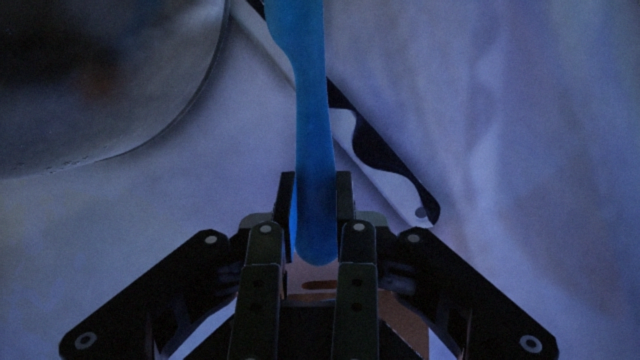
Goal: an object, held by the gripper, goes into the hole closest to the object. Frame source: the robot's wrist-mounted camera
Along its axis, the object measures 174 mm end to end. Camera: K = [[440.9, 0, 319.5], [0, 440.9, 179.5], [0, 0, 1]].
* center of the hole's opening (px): (327, 284)
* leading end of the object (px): (319, 266)
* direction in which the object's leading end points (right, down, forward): [0.04, 0.97, 0.24]
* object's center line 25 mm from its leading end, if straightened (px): (315, 214)

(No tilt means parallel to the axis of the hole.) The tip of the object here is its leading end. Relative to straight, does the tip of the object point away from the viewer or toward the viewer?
away

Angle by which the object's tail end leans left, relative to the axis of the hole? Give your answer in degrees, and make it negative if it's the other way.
-1

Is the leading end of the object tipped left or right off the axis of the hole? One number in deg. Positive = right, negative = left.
-1

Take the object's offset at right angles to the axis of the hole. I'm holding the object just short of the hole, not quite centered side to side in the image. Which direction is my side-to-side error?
Leftward.
